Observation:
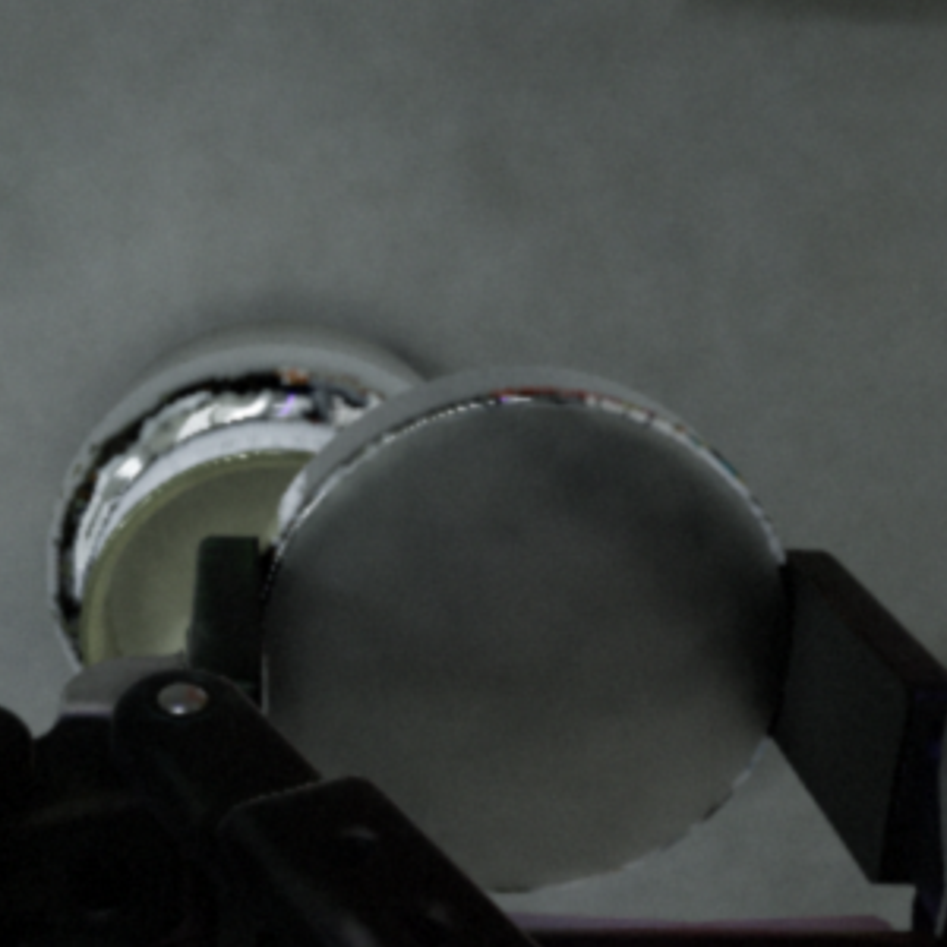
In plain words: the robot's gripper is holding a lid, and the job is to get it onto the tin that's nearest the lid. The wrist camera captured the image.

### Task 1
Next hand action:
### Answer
Shift the lid 0.032 m to the left and 0.015 m further from the camera. Then guide it straight on.
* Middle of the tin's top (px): (276, 640)
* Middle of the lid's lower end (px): (507, 615)
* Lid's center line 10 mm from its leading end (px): (521, 650)
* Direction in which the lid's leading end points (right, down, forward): [-0.02, -0.28, 0.96]
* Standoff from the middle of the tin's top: 0.038 m
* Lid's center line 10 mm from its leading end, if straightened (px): (521, 649)
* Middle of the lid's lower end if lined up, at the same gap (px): (276, 763)
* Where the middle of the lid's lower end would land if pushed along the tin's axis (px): (467, 515)
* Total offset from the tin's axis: 0.035 m
